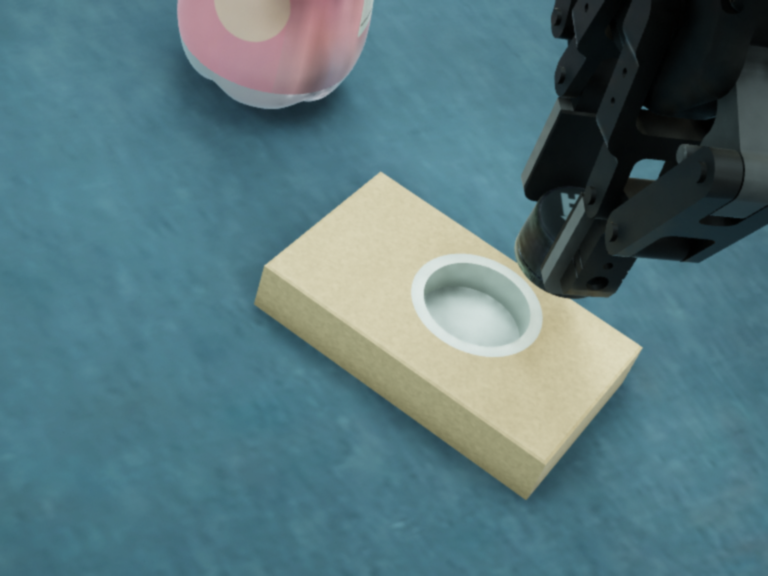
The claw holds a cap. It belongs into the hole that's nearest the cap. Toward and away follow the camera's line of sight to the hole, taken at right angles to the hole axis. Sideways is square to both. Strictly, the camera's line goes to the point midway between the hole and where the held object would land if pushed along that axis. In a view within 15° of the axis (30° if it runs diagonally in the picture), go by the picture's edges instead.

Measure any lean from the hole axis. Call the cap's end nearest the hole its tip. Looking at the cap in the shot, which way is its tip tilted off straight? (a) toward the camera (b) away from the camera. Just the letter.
b

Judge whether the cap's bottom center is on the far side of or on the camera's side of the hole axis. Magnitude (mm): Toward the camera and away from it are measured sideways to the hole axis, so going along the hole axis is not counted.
far side, 9.6 mm

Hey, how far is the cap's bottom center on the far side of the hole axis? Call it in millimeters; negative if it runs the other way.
9.6

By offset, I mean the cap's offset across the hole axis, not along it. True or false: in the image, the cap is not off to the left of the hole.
True

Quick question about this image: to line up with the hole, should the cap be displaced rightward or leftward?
It should be displaced leftward.

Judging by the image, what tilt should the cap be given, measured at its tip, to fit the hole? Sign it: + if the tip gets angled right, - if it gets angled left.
2°

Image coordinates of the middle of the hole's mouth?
(477, 303)

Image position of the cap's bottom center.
(561, 260)

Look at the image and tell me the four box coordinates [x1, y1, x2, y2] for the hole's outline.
[423, 262, 530, 346]

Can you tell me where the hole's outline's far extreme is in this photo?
(493, 269)

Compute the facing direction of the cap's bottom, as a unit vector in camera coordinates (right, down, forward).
[-0.25, 0.60, 0.76]

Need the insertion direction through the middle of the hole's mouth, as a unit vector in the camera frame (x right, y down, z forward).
[-0.24, 0.66, 0.71]

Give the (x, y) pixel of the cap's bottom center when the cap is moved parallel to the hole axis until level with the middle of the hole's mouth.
(537, 308)
